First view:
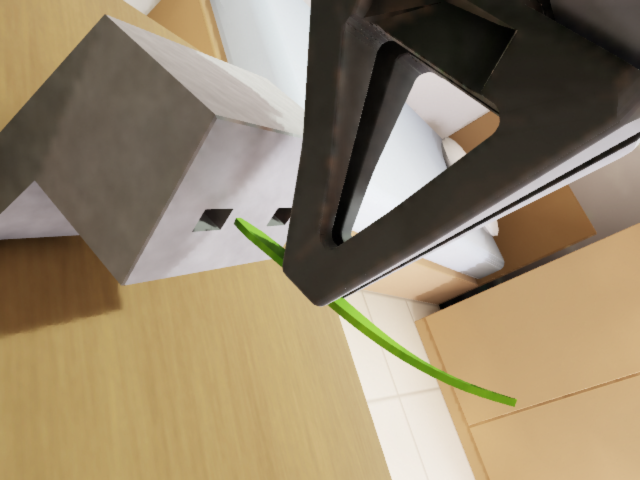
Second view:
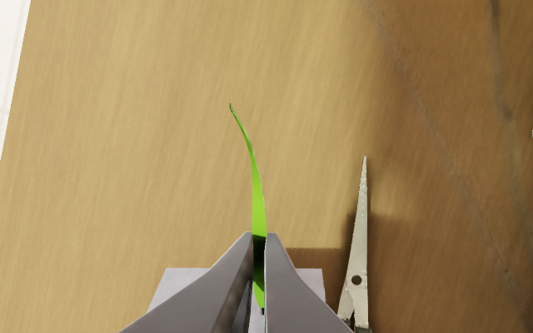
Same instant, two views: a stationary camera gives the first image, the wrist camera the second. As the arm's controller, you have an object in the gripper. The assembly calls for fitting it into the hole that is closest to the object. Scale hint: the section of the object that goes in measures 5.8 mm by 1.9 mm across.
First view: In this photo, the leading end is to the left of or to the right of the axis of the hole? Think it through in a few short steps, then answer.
Leading end at (237,220), hole at (213,220)
Gap along the axis ≈ 3.7 mm
Pushed straight in, it lands at (228,212)
Its miss has a component of 16.4 px right
Scale that way ≈ 3.61 px/mm
Offset = 16.4 / 3.61 = 4.5 mm
Final answer: Right
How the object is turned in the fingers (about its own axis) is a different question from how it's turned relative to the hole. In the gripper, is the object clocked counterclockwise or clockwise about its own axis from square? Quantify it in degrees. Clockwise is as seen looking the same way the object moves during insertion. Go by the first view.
2° counterclockwise
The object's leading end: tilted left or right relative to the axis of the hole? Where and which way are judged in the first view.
Left
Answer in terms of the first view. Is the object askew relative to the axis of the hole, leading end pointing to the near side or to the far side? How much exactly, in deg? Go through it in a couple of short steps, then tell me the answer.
If it were straight, the object would be seen about 63° from end-on
It's seen about 59° from end-on
Its rear end leans 63 - 59 = 4° to the near side, so its leading end points to the far side
Final answer: 4° to the far side
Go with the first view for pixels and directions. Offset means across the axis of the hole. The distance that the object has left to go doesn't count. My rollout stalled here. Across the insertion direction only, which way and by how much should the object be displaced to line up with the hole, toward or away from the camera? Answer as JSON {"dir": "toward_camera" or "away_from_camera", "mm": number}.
{"dir": "toward_camera", "mm": 2.9}
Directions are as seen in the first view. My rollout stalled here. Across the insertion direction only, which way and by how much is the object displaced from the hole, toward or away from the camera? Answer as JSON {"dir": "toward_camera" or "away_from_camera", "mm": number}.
{"dir": "away_from_camera", "mm": 2.9}
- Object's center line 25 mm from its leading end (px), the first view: (302,272)
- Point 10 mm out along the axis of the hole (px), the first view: (236,243)
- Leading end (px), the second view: (262,305)
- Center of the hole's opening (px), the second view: (275,306)
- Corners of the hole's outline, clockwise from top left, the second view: (260,298), (290,299), (290,315), (259,315)
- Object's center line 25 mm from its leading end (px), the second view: (259,259)
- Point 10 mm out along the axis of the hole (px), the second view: (274,287)
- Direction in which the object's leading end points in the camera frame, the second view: [0.03, 0.83, 0.55]
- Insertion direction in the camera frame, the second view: [0.04, 0.89, 0.44]
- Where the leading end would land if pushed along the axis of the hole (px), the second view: (262,312)
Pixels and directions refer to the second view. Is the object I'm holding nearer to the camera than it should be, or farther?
It's nearer than it should be.
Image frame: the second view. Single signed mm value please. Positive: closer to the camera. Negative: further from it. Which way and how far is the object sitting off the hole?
2.1
